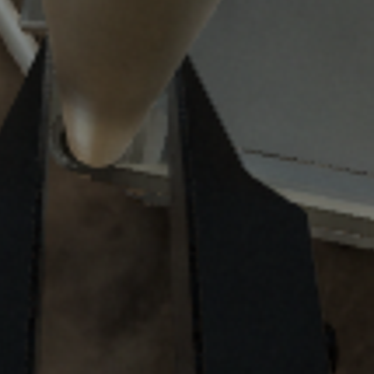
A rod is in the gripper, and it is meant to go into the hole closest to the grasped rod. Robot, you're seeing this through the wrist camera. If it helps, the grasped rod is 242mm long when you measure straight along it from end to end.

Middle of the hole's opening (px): [84, 134]
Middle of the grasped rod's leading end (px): [98, 135]
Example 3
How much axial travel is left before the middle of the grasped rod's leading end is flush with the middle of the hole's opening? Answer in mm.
Hard to tell when looking along the axis: about 0 to 24 mm. A side view would settle it.
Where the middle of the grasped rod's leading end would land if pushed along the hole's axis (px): [99, 136]
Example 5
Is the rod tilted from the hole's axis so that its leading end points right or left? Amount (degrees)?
Left, 6 degrees
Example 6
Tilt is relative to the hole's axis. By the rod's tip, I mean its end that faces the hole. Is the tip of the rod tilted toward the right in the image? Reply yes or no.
no
